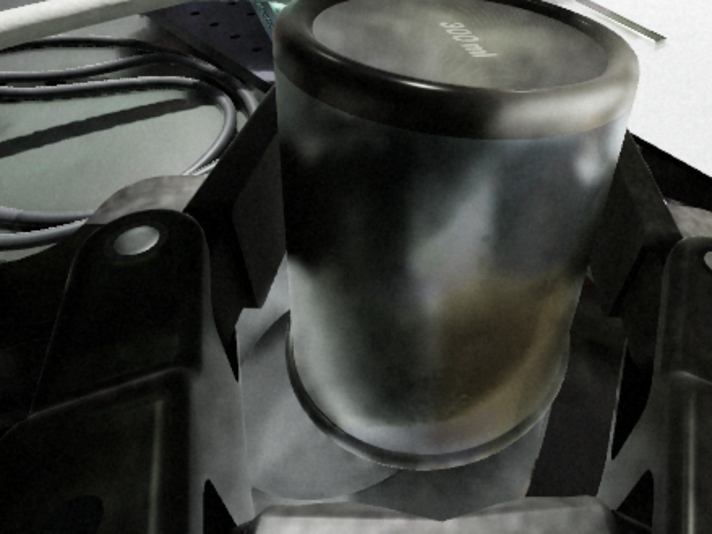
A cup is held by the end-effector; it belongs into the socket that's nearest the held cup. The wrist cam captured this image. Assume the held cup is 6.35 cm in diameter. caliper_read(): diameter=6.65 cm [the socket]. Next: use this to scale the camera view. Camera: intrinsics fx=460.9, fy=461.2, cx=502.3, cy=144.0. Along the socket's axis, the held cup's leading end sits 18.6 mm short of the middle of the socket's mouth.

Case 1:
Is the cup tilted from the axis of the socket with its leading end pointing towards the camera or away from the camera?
Towards
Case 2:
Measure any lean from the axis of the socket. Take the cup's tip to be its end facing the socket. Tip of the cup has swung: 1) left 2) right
1
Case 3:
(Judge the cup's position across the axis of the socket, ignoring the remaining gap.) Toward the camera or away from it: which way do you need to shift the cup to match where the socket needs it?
Away
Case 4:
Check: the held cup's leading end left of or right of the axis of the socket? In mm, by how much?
Right, 21 mm
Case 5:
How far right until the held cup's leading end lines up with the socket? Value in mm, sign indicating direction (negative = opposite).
-21
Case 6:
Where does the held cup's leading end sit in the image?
(435, 319)
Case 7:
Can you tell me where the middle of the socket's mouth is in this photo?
(348, 344)
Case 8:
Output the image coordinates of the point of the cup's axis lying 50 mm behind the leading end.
(454, 134)
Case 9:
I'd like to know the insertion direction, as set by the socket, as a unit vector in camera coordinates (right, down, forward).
[-0.06, 0.78, 0.62]
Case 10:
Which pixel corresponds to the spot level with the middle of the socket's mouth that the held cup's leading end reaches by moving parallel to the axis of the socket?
(436, 359)
